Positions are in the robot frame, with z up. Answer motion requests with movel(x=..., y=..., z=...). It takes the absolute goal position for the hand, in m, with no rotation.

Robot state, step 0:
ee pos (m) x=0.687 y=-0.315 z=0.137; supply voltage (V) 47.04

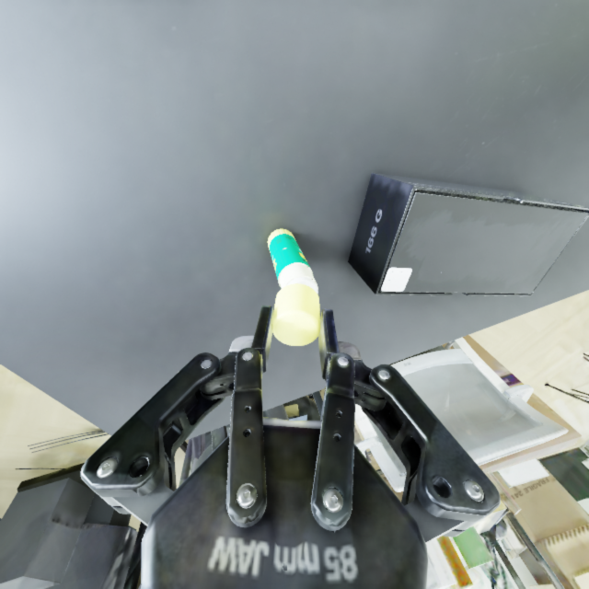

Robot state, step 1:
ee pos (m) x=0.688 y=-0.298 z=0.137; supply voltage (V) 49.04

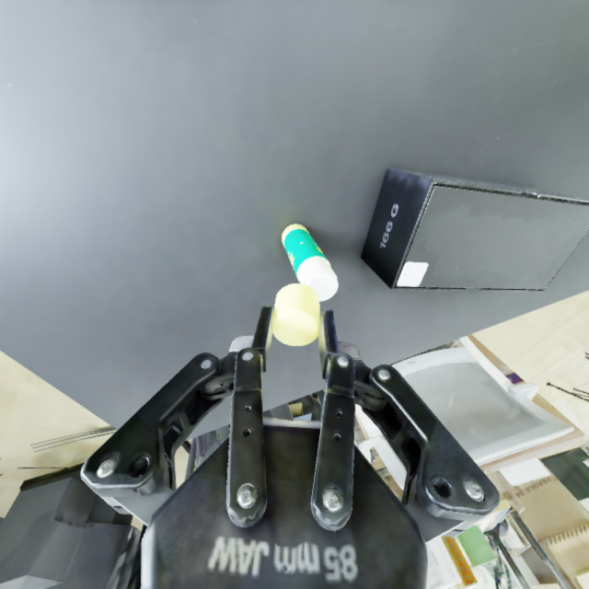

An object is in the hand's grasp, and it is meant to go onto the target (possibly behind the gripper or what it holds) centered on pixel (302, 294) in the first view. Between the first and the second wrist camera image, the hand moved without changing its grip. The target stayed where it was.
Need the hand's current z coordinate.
0.137 m
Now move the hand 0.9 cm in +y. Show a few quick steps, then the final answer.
Now at x=0.688 y=-0.298 z=0.137
Move by x=0.000 y=0.009 z=0.000
x: 0.688 + 0.000 = 0.688
y: -0.298 + 0.009 = -0.289
z: 0.137 + 0.000 = 0.137
So: movel(x=0.688, y=-0.289, z=0.137)
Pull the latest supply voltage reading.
49.04 V
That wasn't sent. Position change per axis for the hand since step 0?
x=0.001 y=0.017 z=0.000
